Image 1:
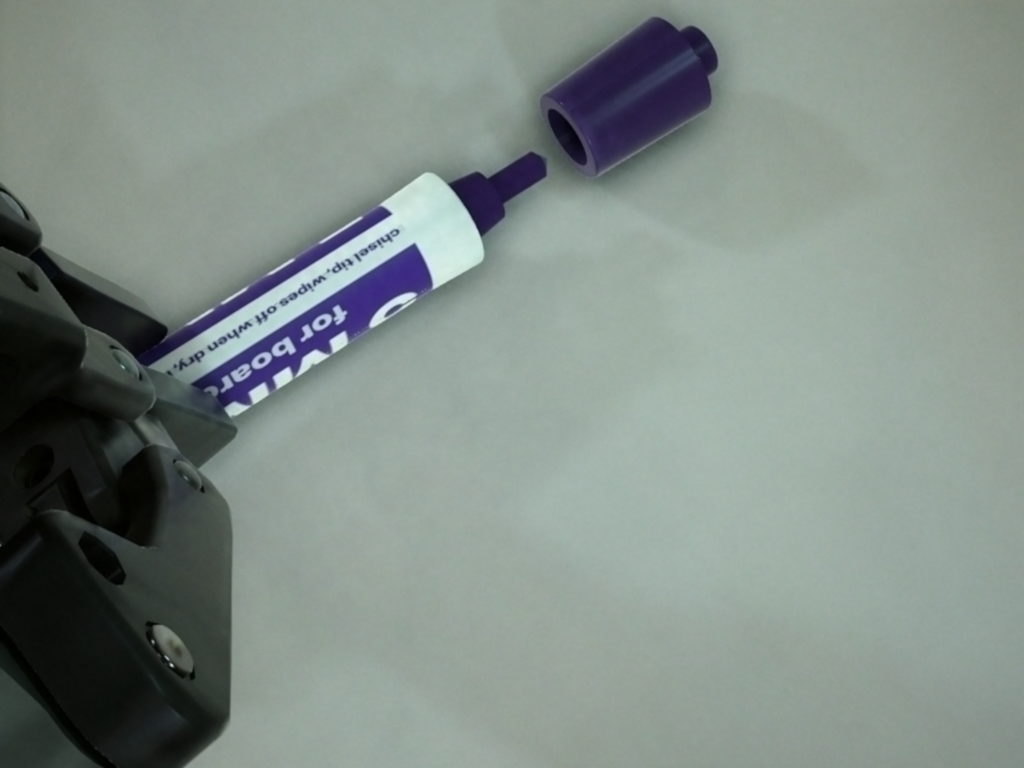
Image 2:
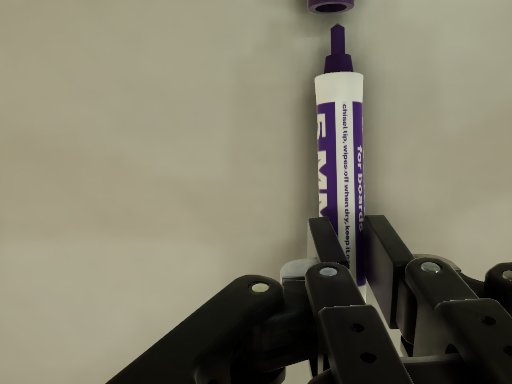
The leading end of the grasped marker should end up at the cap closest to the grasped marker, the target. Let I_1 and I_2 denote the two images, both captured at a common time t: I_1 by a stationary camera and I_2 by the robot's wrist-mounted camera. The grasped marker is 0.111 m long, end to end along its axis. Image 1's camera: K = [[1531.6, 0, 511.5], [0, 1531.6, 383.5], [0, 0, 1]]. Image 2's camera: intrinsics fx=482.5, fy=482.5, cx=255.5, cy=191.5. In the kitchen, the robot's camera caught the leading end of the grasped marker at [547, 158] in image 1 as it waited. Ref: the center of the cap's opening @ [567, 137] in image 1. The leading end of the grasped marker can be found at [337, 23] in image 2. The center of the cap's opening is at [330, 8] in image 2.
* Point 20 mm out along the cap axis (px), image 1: [471, 200]
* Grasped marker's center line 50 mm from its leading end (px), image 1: [296, 316]
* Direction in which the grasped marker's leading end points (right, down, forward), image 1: [0.80, -0.54, 0.25]
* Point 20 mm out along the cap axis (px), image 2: [331, 65]
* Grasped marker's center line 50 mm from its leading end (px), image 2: [340, 163]
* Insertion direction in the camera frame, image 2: [-0.02, -1.00, -0.10]
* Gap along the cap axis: 5.7 mm
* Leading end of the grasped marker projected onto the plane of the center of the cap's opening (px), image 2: [337, 6]
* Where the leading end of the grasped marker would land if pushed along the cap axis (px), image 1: [574, 140]
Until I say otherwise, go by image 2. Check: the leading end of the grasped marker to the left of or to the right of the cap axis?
Right
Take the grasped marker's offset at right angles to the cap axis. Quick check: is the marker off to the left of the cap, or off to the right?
It's off to the right.
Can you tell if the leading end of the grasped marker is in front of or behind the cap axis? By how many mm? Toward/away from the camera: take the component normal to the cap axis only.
In front, 1.5 mm
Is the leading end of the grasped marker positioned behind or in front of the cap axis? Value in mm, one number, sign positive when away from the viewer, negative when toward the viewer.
-1.5
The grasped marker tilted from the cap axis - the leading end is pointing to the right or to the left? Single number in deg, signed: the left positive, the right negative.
1
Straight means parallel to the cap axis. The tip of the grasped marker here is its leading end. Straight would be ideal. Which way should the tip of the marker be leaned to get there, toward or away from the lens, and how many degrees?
Toward the lens, 4°
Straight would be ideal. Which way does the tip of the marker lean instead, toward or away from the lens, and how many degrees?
Away from the lens, 4°
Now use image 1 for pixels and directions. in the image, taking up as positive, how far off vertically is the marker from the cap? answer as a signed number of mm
-1.1 mm
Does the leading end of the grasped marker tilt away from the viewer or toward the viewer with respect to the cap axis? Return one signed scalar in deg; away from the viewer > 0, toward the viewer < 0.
4
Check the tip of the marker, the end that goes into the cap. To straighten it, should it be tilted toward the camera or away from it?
Toward the camera
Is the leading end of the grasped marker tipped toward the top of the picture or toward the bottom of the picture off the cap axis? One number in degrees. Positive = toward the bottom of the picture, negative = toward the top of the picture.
1
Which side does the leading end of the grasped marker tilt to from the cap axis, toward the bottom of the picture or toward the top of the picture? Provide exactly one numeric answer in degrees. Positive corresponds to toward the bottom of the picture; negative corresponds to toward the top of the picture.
1
